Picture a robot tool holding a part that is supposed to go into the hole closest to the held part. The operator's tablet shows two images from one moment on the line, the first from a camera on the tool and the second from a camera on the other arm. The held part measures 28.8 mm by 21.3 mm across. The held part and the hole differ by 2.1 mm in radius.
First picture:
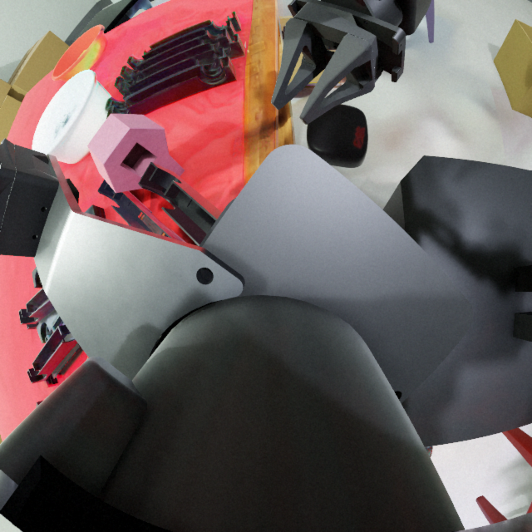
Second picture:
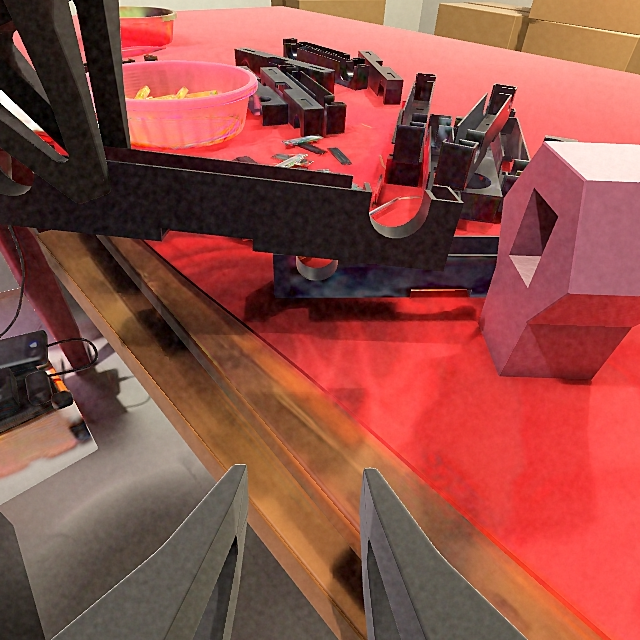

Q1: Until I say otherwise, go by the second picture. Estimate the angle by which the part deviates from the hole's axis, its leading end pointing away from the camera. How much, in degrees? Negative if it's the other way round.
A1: 3
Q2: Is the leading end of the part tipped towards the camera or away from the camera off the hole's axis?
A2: Away
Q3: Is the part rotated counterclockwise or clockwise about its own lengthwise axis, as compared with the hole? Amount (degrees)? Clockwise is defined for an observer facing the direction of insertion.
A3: 8° counterclockwise
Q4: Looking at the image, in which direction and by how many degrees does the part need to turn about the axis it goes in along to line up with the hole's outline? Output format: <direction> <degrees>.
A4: clockwise 8
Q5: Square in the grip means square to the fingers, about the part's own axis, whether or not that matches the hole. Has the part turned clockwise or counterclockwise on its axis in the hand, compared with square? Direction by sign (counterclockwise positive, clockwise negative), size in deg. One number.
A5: 1
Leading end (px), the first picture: [156, 177]
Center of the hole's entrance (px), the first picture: [139, 160]
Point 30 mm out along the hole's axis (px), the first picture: [155, 175]
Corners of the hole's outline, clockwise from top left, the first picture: [136, 142], [157, 157], [141, 177], [119, 165]
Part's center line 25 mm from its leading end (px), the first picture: [171, 191]
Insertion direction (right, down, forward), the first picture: [-0.73, -0.64, 0.24]
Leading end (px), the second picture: [446, 228]
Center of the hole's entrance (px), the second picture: [530, 238]
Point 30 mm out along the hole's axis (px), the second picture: [459, 235]
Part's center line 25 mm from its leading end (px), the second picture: [387, 222]
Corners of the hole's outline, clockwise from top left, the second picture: [534, 187], [558, 216], [527, 288], [508, 255]
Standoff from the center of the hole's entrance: 36 mm
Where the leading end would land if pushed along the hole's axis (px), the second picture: [532, 232]
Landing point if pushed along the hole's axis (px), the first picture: [137, 160]
